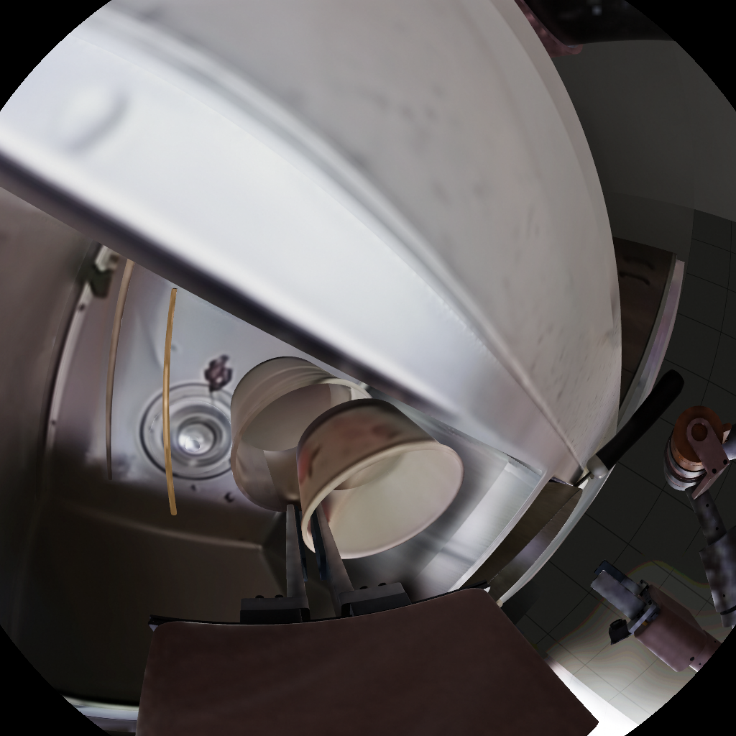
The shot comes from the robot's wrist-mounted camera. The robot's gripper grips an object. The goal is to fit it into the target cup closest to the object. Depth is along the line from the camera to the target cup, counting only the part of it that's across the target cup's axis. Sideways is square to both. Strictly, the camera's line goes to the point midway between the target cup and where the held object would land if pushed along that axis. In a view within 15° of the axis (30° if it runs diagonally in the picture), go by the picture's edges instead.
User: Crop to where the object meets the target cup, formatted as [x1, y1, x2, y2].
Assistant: [140, 260, 520, 640]
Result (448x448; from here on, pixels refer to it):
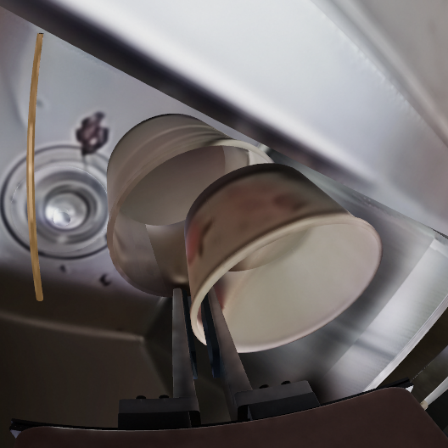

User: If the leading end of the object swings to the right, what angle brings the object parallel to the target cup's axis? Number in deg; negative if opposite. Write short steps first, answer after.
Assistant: Leading end at (252, 220)
50 mm back along its center line: (282, 277)
If it were straight, that would be at (295, 269)
The difference has a component of 14.7 px to the left
At about 1.75 px/mm, that's 14.7 / 1.75 = 8.4 mm
Its back end leans asin(8.4 / 50) = 10° that way, so its leading end points to the right
Final answer: -10

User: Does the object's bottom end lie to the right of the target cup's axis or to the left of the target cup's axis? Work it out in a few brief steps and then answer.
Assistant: Leading end at (252, 220), target cup at (204, 229)
Gap along the axis ≈ 12.6 mm
Pushed straight in, it lands at (243, 210)
Its miss has a component of 42.3 px to the right
Scale that way ≈ 1.47 px/mm
Offset = 42.3 / 1.47 = 28.8 mm
Final answer: right

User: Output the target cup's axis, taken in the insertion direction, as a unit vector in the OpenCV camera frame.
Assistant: [-0.52, -0.38, 0.77]

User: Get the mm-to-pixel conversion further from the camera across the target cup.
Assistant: 1.1

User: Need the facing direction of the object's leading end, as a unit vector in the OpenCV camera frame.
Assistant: [-0.38, -0.46, 0.80]

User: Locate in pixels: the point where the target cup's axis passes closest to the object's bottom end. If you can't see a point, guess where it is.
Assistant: (212, 240)
